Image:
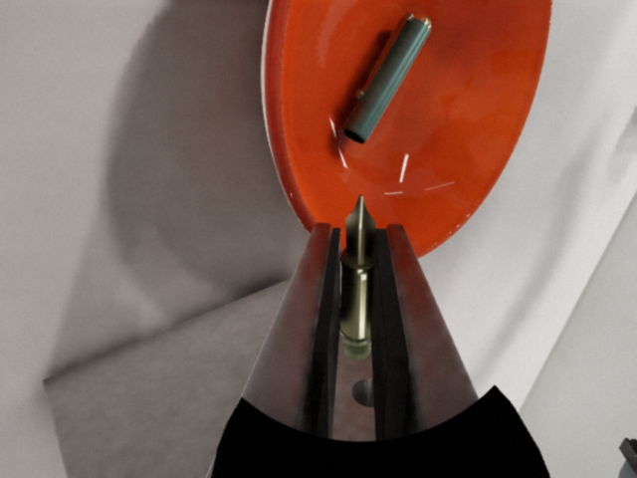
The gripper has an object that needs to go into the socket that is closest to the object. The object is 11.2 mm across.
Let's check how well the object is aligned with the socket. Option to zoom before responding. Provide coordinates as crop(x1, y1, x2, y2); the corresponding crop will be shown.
crop(220, 208, 490, 478)
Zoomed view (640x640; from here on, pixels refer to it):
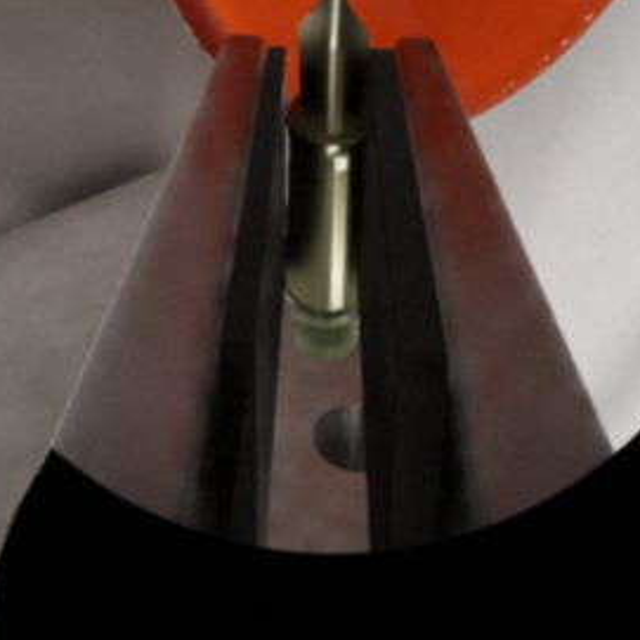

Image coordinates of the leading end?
(324, 333)

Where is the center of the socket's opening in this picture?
(355, 437)

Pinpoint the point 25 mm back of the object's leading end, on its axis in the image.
(328, 213)

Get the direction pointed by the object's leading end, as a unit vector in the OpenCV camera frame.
[0.05, 0.71, 0.70]

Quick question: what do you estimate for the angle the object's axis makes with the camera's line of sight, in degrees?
30.9

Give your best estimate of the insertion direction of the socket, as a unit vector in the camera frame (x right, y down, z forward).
[0.00, 0.88, 0.47]

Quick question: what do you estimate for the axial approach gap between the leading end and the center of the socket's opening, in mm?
21

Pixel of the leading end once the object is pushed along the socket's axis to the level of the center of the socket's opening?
(318, 449)

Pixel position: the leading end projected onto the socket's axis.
(364, 321)

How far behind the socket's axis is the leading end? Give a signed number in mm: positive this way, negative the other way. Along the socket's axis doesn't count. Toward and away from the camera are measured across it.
-3

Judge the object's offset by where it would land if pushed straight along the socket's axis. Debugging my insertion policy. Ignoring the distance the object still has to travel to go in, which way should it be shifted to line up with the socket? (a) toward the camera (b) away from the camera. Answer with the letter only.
b

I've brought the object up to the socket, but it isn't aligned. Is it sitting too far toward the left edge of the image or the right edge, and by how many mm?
The left edge, 5 mm

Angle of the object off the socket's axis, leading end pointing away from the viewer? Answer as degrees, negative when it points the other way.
16.9

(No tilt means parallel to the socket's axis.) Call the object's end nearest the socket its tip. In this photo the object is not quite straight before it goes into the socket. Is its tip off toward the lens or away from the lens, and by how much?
Away from the lens, 16.9°

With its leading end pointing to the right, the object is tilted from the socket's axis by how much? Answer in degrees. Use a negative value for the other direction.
0.3
